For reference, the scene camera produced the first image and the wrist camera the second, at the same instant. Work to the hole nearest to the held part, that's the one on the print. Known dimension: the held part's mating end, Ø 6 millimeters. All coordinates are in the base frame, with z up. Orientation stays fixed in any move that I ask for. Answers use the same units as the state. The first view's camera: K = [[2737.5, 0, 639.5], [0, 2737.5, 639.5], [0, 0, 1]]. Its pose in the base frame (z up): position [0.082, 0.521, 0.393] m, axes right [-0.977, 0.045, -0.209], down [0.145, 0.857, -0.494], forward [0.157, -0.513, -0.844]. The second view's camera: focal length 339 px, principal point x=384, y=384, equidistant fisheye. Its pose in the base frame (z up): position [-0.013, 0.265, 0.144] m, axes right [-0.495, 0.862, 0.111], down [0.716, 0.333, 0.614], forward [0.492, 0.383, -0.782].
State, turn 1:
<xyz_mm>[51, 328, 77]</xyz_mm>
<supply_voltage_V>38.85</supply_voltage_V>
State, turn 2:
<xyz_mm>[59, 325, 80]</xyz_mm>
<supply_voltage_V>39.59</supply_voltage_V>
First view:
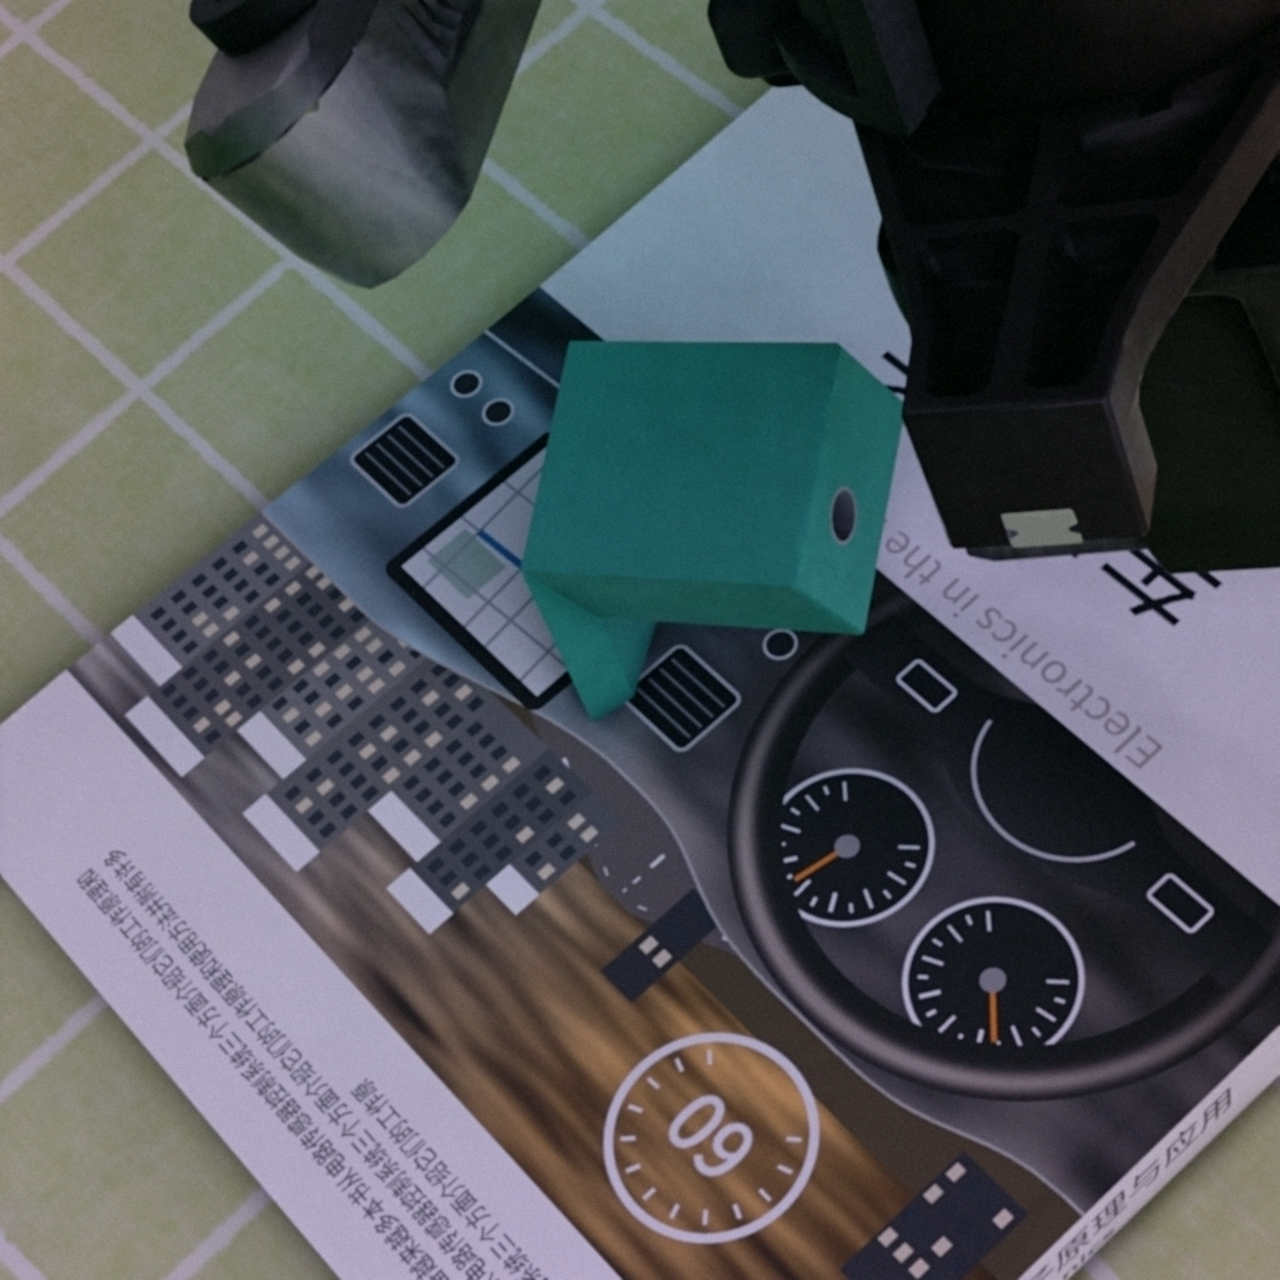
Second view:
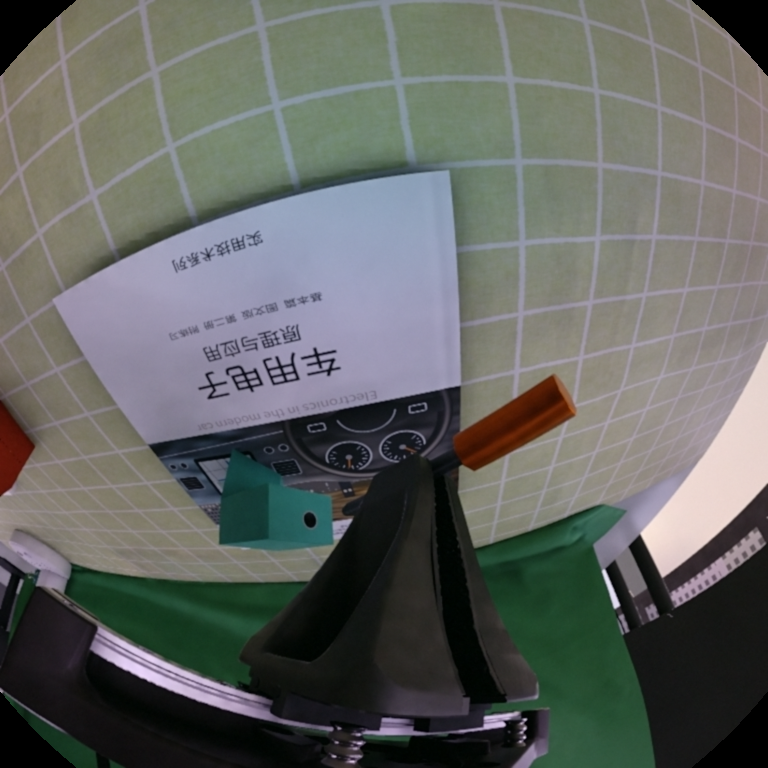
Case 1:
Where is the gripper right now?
[59, 325, 80]

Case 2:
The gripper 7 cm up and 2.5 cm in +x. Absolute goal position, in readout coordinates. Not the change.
[84, 325, 150]

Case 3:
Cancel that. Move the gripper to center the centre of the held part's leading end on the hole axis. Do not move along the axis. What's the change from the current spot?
[-1, -2, 2]

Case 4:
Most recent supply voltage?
39.59 V
